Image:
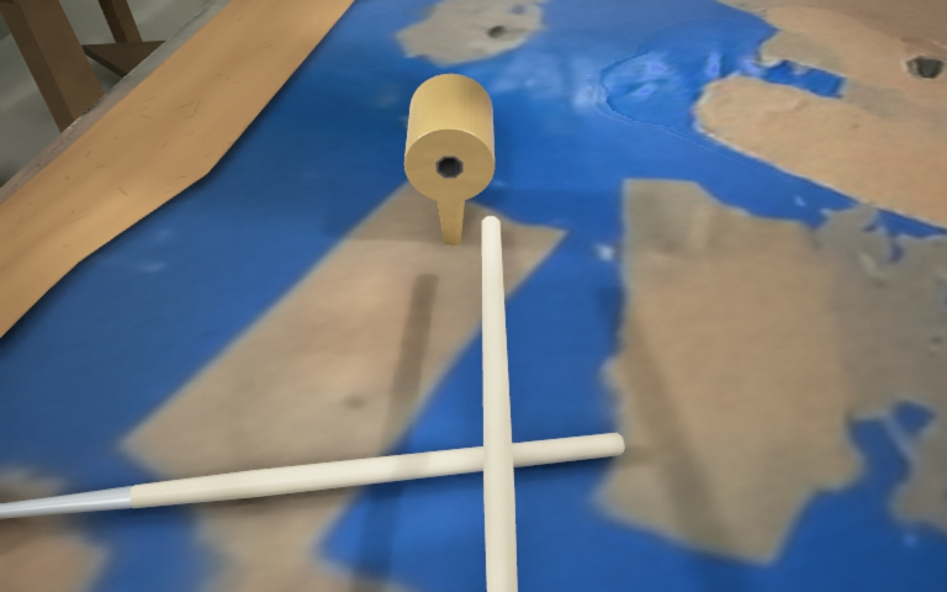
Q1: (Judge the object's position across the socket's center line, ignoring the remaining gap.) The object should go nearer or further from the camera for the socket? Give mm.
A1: Nearer, 8.7 mm.
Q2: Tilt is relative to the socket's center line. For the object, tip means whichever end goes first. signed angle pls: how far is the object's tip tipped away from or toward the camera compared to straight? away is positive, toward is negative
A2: +6°
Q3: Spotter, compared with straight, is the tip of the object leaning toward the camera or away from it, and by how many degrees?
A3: Away from the camera, 6°
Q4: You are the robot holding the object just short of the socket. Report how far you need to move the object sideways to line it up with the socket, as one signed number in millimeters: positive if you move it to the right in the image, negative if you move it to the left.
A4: -14.1 mm
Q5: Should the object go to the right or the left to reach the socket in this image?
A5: The left
